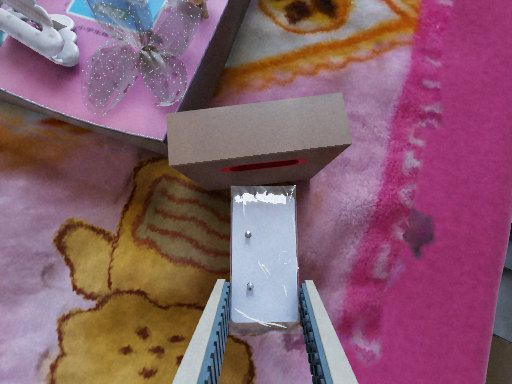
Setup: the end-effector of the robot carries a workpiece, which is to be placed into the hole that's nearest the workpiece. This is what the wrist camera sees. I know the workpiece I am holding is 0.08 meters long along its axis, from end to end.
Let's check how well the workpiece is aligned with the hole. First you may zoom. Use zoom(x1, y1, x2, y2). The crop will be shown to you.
zoom(170, 70, 480, 380)
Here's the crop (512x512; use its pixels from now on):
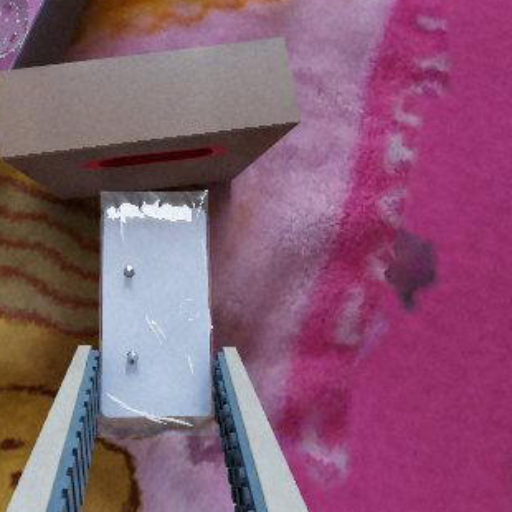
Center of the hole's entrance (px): (155, 157)
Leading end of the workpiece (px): (154, 190)
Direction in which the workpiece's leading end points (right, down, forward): [0.00, -0.99, 0.14]
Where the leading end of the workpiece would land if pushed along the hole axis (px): (150, 160)
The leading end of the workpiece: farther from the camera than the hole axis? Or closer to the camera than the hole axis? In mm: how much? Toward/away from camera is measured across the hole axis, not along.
1.7 mm farther
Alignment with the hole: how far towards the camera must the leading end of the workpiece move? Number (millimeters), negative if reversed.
1.7
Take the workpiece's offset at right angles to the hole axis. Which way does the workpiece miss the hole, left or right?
left
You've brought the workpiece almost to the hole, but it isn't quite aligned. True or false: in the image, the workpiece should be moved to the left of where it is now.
False
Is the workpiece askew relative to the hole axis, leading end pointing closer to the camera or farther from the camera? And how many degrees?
1 degree closer
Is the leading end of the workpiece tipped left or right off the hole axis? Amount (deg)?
7 degrees right
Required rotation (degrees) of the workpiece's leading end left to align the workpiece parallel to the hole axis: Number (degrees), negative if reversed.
7
